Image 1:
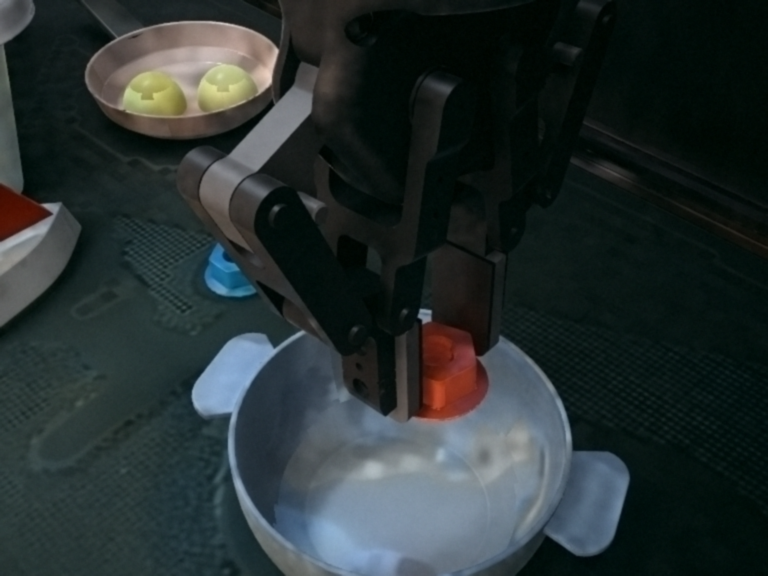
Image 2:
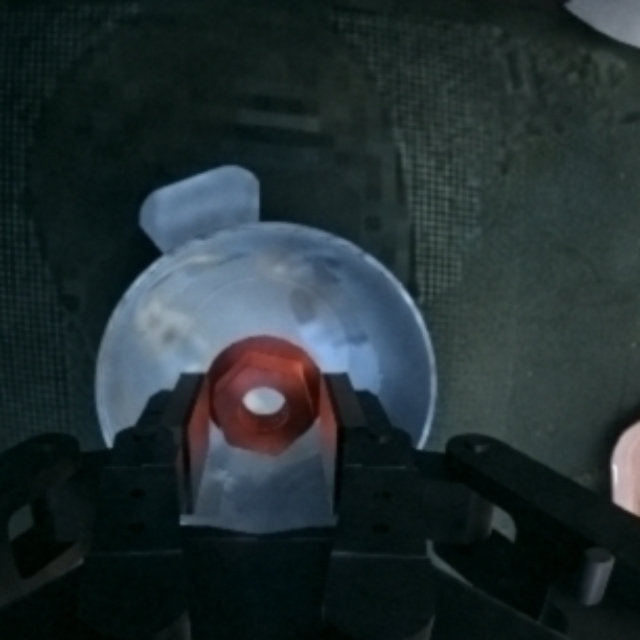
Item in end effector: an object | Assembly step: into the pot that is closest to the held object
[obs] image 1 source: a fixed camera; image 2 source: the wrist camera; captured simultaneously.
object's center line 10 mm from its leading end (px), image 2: (263, 407)
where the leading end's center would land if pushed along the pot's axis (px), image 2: (262, 364)
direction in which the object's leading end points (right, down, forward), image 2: [0.03, -0.18, 0.98]
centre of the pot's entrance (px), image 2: (266, 398)
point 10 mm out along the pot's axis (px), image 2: (267, 408)
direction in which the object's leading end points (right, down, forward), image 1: [0.02, 0.77, 0.63]

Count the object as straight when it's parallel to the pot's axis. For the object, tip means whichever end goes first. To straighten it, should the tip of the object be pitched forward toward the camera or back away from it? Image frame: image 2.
The tip should be pitched back away from the camera.

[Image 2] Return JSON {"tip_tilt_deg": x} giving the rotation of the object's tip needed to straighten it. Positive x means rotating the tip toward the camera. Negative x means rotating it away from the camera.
{"tip_tilt_deg": -3.9}
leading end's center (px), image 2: (263, 392)

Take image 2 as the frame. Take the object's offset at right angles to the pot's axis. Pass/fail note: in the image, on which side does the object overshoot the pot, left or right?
Left

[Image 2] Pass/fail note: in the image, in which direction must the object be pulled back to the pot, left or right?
Right
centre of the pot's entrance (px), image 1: (400, 425)
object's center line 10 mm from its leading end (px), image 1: (434, 357)
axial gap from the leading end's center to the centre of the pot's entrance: 31.0 mm
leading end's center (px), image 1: (434, 381)

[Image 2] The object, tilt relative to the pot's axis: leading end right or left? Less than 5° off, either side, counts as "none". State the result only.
none

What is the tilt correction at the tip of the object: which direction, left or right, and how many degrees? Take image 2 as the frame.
Left, 1.6°
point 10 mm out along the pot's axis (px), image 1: (400, 406)

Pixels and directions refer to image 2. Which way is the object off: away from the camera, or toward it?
toward
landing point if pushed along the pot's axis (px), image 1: (429, 442)

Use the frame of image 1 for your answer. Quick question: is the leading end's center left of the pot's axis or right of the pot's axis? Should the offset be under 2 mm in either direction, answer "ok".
right
